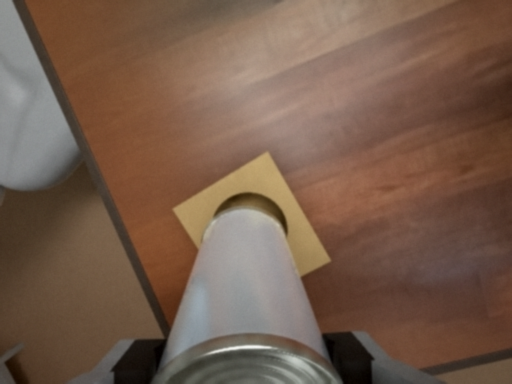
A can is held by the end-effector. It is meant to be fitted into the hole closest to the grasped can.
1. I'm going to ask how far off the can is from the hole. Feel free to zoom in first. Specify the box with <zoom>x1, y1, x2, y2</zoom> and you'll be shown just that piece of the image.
<zoom>140, 124, 400, 384</zoom>
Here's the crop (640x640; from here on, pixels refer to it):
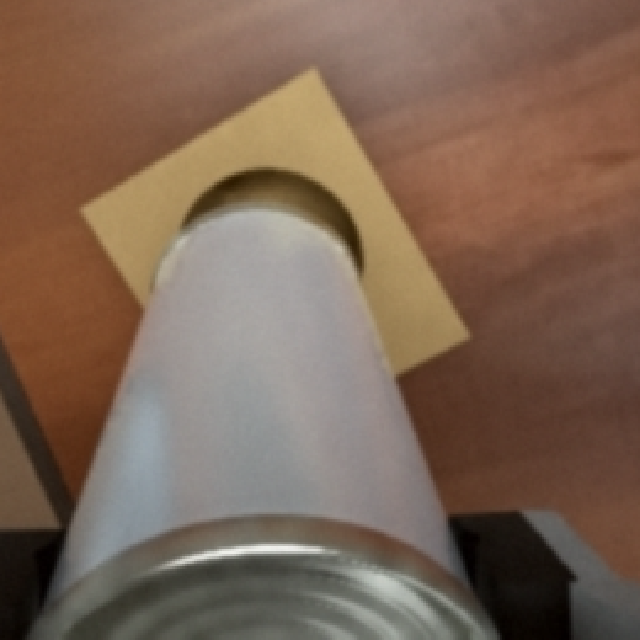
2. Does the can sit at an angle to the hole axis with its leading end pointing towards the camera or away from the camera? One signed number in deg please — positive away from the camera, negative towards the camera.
-6
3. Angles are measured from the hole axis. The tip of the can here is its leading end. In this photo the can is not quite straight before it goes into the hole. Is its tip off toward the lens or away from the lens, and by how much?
Toward the lens, 6°
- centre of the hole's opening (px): (268, 261)
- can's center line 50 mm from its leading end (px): (259, 451)
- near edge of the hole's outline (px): (295, 172)
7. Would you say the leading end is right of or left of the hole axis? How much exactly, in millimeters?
right, 0.1 mm
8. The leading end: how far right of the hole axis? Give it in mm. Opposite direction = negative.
0.1
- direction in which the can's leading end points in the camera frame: [-0.05, -0.30, 0.95]
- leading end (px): (257, 298)
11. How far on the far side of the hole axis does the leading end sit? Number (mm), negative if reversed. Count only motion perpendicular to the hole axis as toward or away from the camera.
-0.1
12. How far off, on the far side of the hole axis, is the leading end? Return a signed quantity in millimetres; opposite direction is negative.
-0.1
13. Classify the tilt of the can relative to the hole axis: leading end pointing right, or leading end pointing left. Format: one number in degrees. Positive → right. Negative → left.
-9
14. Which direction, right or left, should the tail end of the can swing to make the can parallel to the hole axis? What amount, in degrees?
left, 9 degrees
